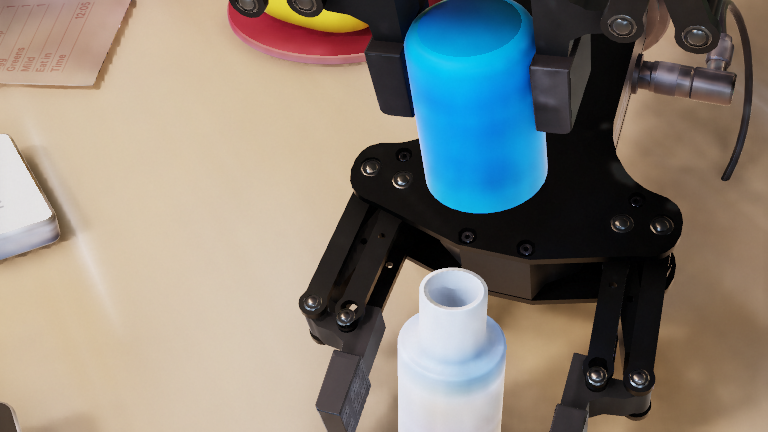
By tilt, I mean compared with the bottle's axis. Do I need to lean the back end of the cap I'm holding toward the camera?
No.
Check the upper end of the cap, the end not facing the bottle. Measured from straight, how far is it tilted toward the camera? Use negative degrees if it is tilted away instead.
6°
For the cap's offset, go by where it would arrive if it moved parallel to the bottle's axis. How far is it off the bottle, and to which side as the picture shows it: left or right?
6.1 mm to the right
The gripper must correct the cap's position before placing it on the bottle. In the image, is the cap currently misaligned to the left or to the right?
To the right
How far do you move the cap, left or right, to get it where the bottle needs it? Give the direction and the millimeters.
6.1 mm left
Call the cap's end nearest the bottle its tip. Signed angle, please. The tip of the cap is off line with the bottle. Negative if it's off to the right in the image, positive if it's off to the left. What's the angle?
-7°
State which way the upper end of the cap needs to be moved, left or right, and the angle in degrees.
Right, 7 degrees
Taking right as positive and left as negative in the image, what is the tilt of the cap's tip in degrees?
7°
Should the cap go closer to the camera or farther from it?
Farther
